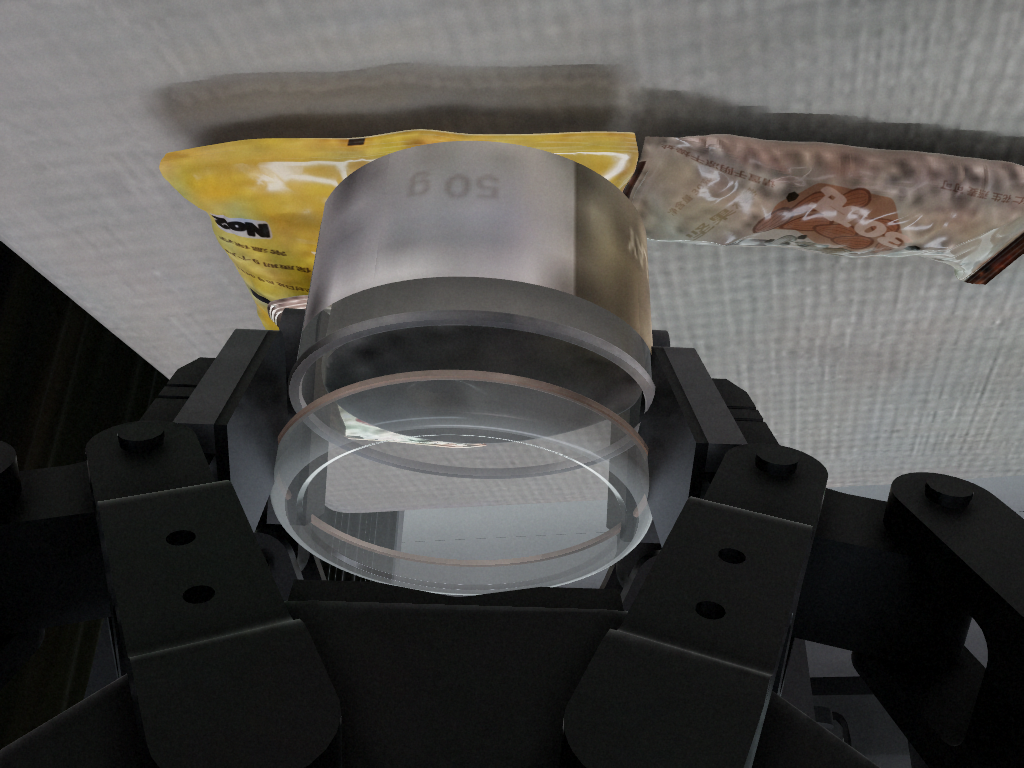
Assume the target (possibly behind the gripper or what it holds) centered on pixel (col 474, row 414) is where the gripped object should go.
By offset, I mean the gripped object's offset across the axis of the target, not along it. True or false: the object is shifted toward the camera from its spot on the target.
False

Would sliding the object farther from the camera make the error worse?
Yes

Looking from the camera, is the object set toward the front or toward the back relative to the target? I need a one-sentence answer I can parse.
It is set toward the back.

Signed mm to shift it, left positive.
-1 mm

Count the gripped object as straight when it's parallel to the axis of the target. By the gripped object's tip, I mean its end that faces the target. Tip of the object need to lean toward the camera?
Yes

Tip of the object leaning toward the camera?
No
